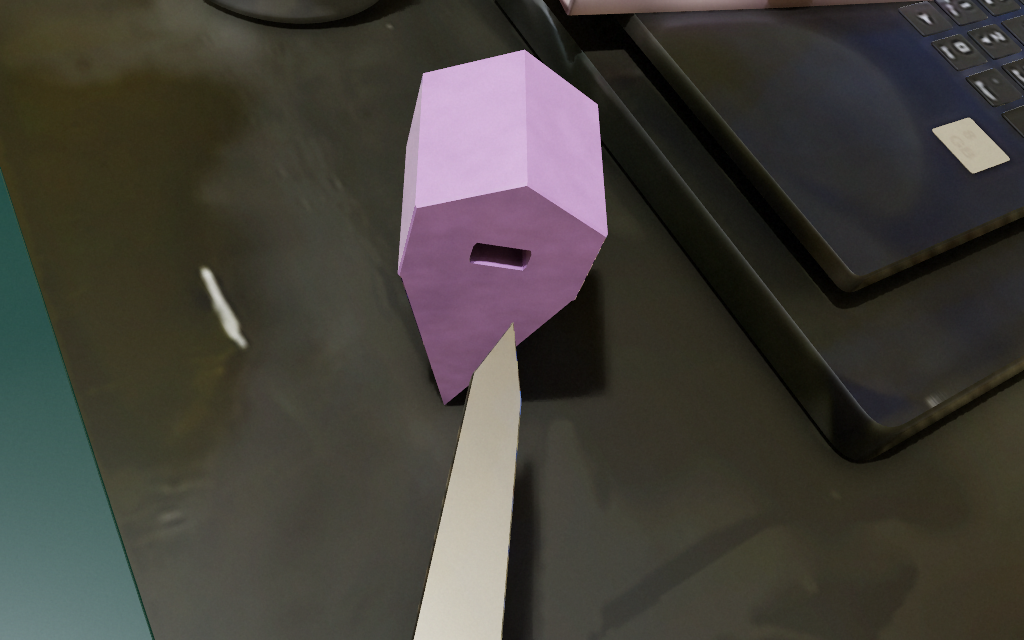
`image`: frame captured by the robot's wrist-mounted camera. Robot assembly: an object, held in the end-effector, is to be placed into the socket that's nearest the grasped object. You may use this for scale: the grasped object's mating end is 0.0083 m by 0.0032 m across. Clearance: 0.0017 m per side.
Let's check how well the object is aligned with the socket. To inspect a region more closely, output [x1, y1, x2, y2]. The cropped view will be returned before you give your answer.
[360, 130, 680, 450]
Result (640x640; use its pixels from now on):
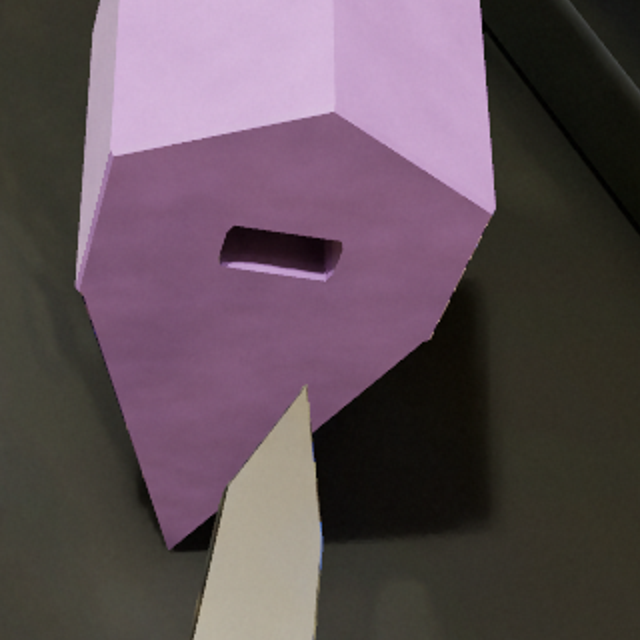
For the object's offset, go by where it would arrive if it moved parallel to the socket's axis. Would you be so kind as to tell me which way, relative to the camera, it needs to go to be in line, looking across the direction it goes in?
Away from the camera
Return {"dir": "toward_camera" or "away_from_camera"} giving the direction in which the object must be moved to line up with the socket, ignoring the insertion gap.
{"dir": "away_from_camera"}
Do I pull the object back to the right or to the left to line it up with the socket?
left
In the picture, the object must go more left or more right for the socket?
More left
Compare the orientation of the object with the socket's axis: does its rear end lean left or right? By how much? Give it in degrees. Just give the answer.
12 deg left
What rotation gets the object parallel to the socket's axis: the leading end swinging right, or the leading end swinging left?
left
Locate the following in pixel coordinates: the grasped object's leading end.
(303, 390)
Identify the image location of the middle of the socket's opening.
(280, 253)
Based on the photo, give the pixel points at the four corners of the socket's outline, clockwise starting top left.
(229, 224), (346, 242), (329, 281), (215, 265)
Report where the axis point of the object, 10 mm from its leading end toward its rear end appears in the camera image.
(281, 479)
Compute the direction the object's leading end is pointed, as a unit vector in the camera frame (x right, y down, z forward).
[0.20, -0.80, 0.57]
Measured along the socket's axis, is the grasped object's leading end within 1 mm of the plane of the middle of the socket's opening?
no
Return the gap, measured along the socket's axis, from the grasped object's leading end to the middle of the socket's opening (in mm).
18.5
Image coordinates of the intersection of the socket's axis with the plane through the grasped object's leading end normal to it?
(280, 409)
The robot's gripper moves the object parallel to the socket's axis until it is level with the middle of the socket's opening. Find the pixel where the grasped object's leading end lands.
(301, 232)
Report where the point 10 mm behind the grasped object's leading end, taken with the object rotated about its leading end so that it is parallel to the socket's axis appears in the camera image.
(304, 482)
